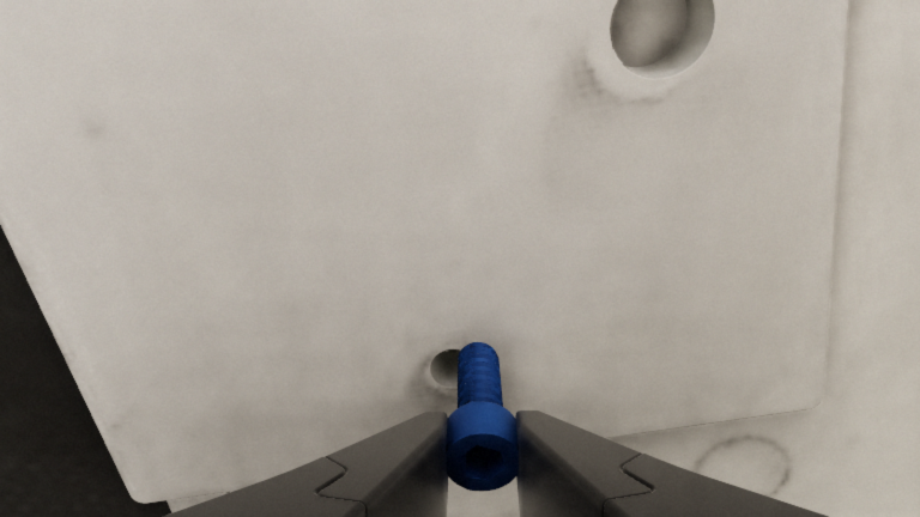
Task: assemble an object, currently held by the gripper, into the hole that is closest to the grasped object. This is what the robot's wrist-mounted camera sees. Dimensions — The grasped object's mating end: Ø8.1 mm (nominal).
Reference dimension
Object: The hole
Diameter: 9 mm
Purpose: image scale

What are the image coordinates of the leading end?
[478, 359]

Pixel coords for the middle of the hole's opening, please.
[453, 369]

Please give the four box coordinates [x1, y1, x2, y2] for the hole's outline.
[431, 350, 475, 388]

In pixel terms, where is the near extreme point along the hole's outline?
[452, 350]

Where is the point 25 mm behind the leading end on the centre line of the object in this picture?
[482, 450]

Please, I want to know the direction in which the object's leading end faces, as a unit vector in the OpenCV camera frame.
[0.00, -0.46, 0.89]

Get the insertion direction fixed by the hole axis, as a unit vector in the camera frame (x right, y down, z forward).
[-0.01, -0.40, 0.92]

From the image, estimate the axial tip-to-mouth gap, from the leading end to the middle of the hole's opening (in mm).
1.5 mm

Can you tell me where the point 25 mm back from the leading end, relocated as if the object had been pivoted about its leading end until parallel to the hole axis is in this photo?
[483, 441]

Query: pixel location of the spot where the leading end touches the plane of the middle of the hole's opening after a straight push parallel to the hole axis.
[477, 355]

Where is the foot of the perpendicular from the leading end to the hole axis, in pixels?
[453, 373]

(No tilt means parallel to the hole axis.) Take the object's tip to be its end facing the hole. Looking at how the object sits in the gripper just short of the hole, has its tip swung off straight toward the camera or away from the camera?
Its tip has swung 4° toward the camera.

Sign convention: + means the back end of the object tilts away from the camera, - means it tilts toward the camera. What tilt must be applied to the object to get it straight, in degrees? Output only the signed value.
-4

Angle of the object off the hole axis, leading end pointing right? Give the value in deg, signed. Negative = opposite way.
1

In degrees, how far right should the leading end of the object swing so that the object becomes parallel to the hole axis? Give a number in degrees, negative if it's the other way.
-1

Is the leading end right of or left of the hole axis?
right

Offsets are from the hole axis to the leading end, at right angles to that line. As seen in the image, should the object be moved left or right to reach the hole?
Left

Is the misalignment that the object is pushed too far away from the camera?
No

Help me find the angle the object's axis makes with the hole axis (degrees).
4°
